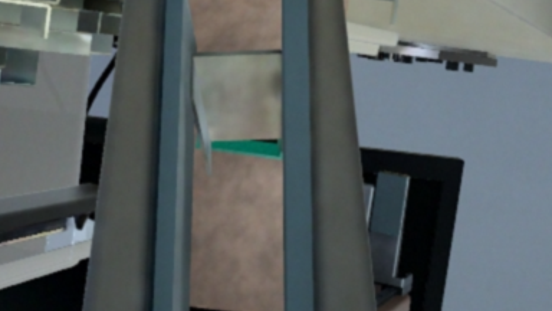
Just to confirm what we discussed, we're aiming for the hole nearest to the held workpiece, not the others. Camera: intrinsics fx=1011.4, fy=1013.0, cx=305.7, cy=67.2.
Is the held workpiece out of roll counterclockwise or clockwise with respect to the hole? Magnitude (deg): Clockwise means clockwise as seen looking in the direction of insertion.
10° counterclockwise
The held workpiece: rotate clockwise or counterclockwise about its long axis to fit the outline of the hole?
Clockwise
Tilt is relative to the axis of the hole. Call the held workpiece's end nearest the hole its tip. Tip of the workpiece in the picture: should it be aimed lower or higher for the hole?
higher
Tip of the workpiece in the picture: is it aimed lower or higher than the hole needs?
lower
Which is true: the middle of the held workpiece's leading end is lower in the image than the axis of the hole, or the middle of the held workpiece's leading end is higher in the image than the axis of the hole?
Lower
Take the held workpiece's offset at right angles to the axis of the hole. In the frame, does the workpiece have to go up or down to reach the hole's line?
It has to go up in the frame.
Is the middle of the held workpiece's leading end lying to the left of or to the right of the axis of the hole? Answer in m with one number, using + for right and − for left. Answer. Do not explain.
0.001
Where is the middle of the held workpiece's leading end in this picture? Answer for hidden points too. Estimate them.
[246, 154]
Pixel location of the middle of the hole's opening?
[243, 130]
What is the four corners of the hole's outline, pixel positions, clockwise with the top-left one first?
[206, 103], [286, 114], [280, 156], [201, 146]
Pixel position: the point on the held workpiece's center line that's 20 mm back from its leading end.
[242, 112]
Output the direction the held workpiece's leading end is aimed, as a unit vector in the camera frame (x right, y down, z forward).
[-0.02, 0.38, 0.93]
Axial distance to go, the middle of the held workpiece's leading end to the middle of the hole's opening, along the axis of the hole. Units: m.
Can't tell exactly from nearly end-on: roughly 0.001 to 0.019 m. A look from the side would settle it.
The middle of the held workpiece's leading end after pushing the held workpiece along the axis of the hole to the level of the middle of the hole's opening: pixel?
[247, 146]
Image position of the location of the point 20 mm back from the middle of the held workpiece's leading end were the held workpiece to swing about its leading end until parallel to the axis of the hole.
[246, 171]
